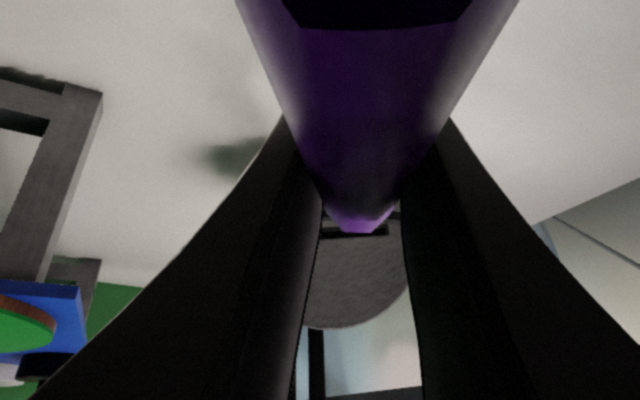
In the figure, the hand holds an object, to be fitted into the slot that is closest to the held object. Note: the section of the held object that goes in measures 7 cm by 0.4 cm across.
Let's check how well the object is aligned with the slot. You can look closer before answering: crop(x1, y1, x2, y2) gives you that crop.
crop(150, 0, 530, 380)
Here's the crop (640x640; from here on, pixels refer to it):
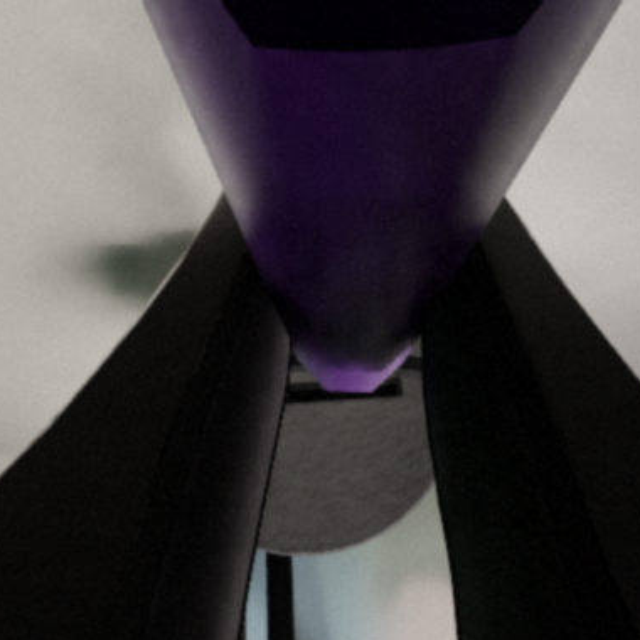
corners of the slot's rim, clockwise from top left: [201, 389], [401, 375], [403, 395], [201, 409]
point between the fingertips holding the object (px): [353, 280]

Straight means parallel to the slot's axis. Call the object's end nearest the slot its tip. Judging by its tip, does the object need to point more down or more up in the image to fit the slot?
down

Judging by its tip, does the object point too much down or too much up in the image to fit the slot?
up
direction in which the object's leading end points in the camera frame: [0.09, 0.20, 0.98]

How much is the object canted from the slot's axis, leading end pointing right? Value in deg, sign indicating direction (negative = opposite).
1

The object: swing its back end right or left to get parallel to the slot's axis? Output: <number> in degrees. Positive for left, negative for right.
-1
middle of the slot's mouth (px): [300, 392]
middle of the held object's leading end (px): [346, 393]
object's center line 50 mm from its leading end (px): [347, 374]
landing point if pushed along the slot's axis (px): [345, 395]
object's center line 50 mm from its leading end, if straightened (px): [349, 359]

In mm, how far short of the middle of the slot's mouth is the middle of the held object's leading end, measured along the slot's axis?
Unclear from nearly end-on: roughly 0 to 22 mm. A side view would settle it.

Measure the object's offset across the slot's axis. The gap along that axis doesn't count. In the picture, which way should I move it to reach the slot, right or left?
left

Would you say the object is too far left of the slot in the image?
No

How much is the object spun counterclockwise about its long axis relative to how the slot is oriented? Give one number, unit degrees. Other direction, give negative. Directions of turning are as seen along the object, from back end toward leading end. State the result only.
-6

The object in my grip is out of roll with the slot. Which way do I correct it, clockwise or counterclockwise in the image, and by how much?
Counterclockwise, by 6°.
